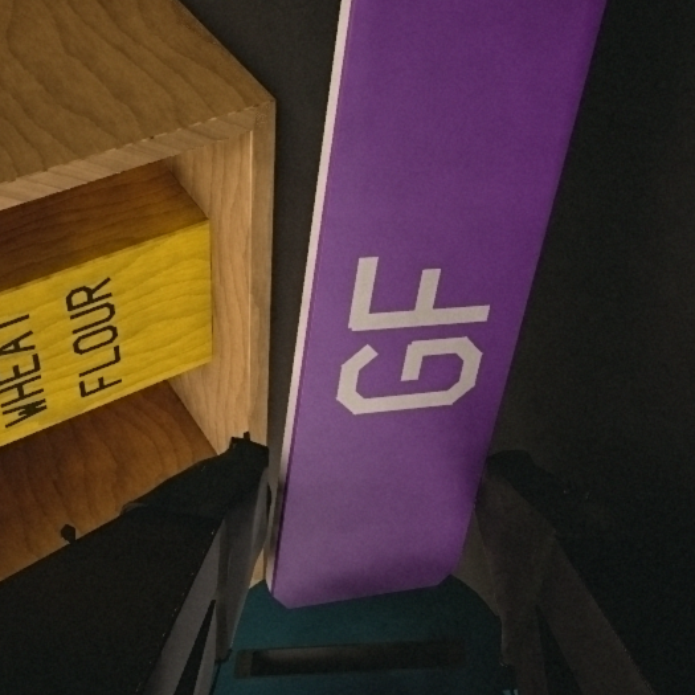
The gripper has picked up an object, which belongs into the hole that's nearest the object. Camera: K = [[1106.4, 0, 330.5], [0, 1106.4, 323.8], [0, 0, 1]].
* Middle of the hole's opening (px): (348, 658)
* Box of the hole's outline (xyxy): [249, 640, 448, 676]
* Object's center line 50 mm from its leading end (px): (425, 263)
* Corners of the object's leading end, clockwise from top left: (271, 591), (436, 566), (446, 585), (279, 612)
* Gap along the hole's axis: 11.6 mm
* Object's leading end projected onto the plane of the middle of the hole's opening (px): (368, 650)

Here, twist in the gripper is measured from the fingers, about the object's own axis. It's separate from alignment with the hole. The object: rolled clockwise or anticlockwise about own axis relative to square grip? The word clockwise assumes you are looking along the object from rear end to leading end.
Anticlockwise

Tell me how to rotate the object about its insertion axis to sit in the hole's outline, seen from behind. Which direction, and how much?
Clockwise, 20 degrees

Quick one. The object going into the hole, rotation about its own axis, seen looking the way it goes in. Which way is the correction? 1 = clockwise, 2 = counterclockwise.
1

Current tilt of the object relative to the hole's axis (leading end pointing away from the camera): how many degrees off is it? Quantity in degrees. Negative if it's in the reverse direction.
4

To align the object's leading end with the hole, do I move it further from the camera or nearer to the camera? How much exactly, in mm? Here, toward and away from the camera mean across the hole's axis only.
Nearer, 0.9 mm

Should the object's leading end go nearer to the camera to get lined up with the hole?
Yes

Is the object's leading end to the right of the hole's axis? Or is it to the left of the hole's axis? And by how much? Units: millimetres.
Right, 2.9 mm

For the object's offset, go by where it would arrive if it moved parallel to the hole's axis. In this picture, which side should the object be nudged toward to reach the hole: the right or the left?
It should be nudged toward the left.

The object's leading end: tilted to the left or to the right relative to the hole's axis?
Left
